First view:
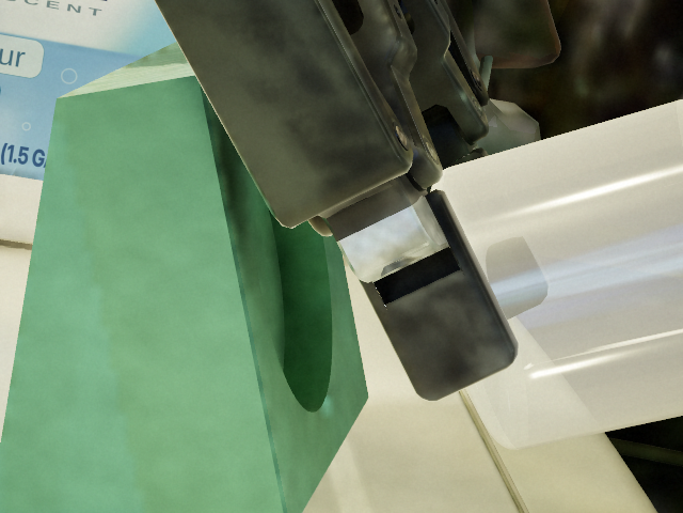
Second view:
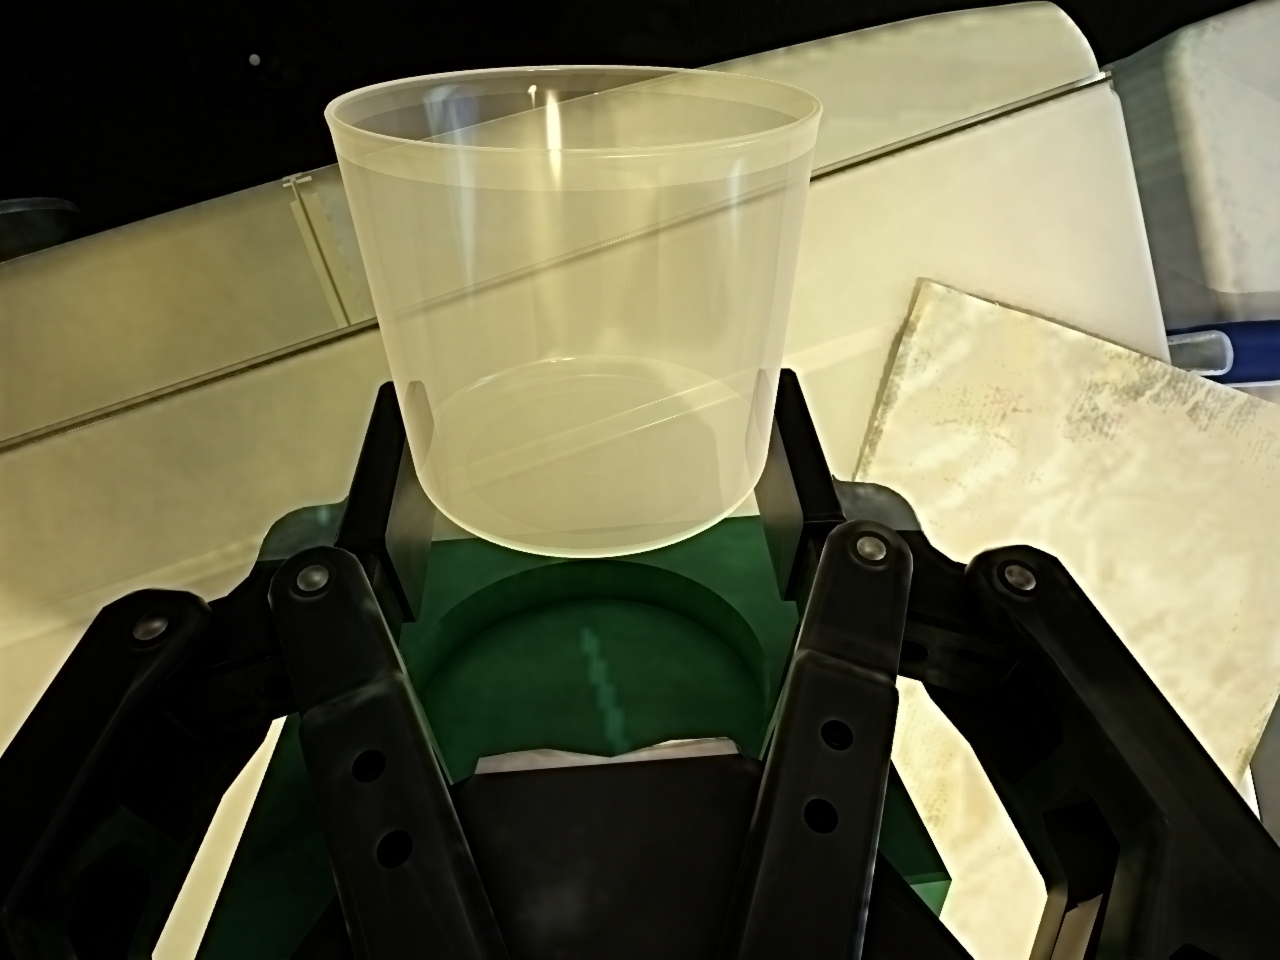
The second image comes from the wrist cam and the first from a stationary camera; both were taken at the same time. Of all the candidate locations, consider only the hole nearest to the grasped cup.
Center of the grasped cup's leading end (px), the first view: (468, 312)
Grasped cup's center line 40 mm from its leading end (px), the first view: (651, 266)
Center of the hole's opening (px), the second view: (586, 667)
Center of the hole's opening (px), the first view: (293, 257)
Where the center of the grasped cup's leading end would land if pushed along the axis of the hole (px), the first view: (303, 335)
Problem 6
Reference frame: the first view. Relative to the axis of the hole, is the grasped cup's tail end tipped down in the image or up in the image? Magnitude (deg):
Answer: Up, 6 degrees
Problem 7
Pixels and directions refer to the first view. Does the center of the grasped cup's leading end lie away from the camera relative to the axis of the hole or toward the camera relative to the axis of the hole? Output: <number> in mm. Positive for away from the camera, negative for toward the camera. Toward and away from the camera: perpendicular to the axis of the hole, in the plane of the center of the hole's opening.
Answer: -0.8
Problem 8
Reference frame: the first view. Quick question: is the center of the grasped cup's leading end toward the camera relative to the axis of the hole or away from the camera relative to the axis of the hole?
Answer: Toward
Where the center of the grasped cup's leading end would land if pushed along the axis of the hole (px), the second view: (601, 608)
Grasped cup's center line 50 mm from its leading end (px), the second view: (580, 157)
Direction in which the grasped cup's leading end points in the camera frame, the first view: [-0.94, 0.25, 0.22]
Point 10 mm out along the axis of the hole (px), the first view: (337, 250)
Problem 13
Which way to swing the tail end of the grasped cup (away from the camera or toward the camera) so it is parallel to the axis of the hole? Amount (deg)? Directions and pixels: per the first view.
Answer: Away, 1 degree
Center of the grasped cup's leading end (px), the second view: (593, 452)
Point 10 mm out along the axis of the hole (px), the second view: (583, 626)
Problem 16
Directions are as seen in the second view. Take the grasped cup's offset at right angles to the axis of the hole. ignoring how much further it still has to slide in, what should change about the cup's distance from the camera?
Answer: make it closer
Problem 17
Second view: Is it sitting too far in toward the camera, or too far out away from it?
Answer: Too far out away from it
